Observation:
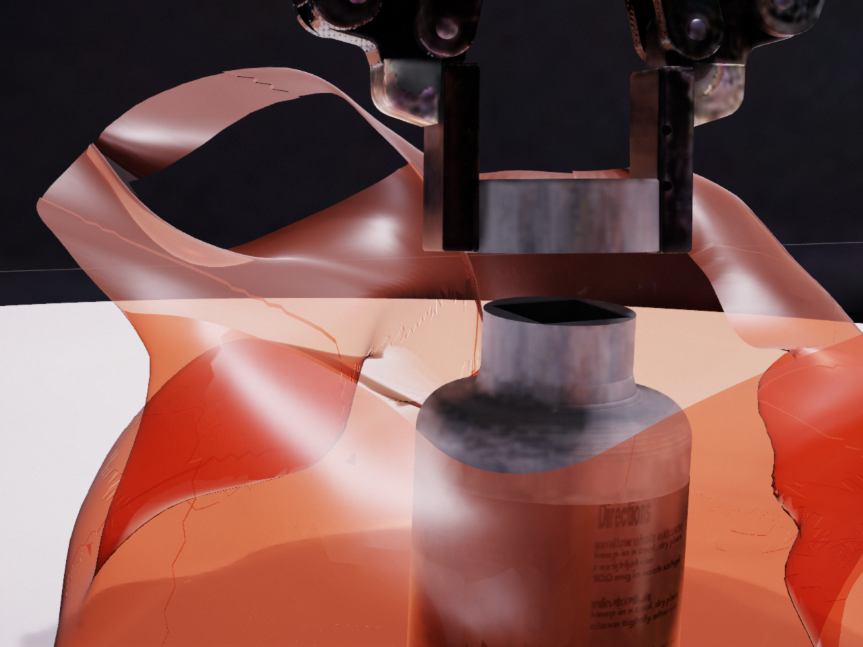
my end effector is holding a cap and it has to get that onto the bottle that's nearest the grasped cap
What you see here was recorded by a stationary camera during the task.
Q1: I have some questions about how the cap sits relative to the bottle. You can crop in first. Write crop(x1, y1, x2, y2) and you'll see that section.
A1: crop(450, 70, 750, 370)
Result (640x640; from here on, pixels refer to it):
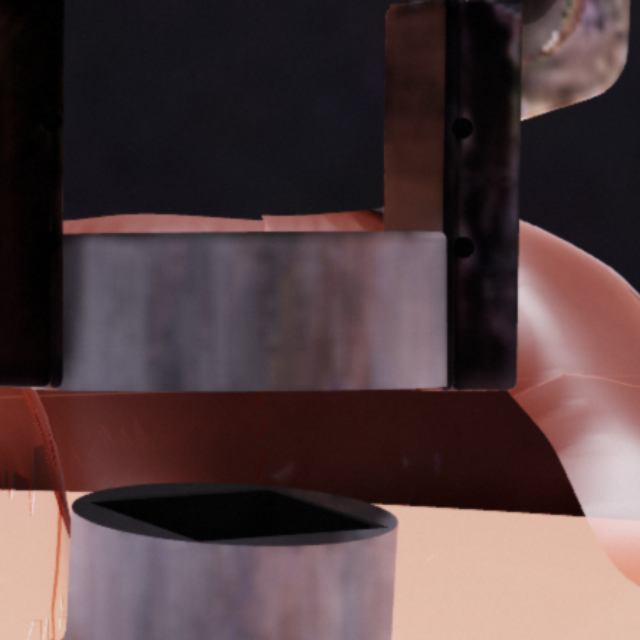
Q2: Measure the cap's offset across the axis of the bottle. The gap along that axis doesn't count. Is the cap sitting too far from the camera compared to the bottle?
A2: Yes
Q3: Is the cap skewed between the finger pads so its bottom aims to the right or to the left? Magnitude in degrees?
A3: 1° right
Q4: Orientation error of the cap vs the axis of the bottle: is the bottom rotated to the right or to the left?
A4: right
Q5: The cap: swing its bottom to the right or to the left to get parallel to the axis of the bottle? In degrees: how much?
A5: 3° left
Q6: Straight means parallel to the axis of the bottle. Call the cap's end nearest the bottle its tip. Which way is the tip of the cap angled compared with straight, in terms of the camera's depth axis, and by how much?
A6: Toward the camera, 9°
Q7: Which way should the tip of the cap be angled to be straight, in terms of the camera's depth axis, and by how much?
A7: Away from the camera, 9°
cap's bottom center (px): [239, 387]
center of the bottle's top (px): [234, 512]
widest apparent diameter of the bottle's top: 325 px
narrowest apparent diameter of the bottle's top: 62 px
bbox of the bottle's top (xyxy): [71, 481, 396, 546]
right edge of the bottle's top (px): [399, 520]
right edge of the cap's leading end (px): [448, 385]
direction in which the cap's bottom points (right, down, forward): [0.01, 1.00, 0.05]
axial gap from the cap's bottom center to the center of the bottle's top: 12 mm
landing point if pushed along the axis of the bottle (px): [233, 509]
